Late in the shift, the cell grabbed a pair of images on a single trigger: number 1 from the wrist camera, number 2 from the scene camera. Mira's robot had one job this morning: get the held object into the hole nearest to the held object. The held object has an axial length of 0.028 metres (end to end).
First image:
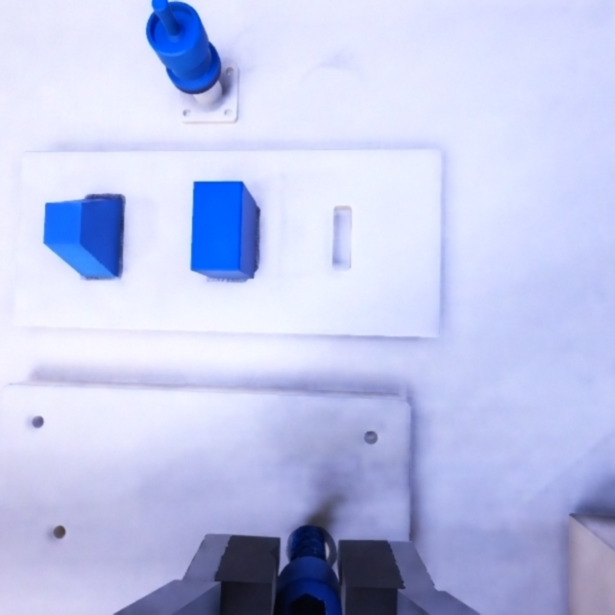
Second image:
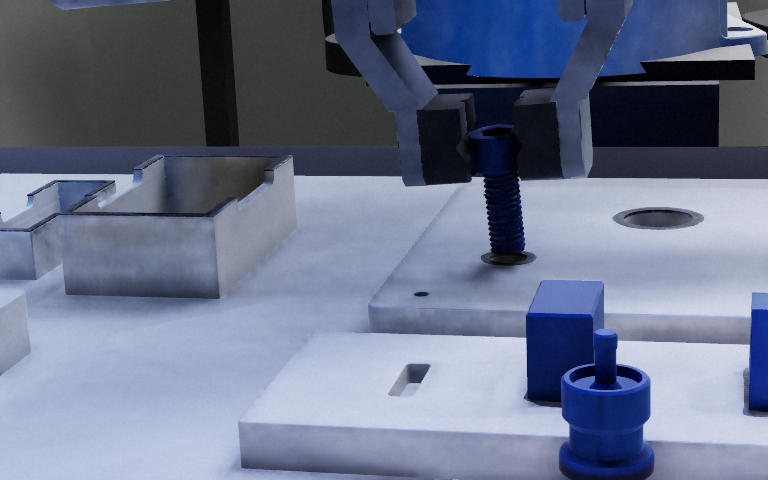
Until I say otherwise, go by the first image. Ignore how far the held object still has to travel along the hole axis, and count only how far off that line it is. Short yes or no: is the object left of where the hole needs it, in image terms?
Yes

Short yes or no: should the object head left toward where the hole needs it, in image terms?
No

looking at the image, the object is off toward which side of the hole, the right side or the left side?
the left side

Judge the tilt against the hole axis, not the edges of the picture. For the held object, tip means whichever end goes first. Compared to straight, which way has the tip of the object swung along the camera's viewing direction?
Away from the camera

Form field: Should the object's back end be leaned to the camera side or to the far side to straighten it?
The back end should be leaned 5° to the far side.

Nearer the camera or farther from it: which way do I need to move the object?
Farther from it.

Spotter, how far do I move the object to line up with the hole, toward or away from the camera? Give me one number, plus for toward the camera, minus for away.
-4 mm

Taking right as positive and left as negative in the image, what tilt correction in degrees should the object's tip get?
3°

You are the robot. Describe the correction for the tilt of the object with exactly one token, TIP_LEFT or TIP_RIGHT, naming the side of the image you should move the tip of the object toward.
TIP_RIGHT

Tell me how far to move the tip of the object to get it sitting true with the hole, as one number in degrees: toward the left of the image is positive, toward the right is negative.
-3°
